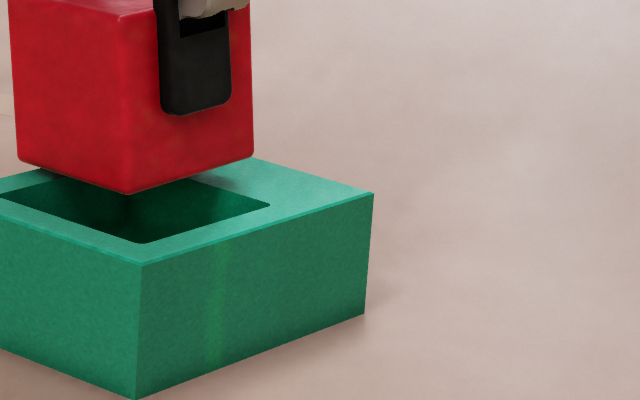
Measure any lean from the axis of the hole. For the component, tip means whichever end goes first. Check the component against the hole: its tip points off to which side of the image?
Right
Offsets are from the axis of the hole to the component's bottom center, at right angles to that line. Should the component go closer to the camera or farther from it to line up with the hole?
Closer
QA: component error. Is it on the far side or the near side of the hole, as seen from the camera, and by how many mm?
Far side, 23.6 mm
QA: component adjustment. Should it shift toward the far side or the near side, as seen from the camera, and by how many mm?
Near side, 23.6 mm
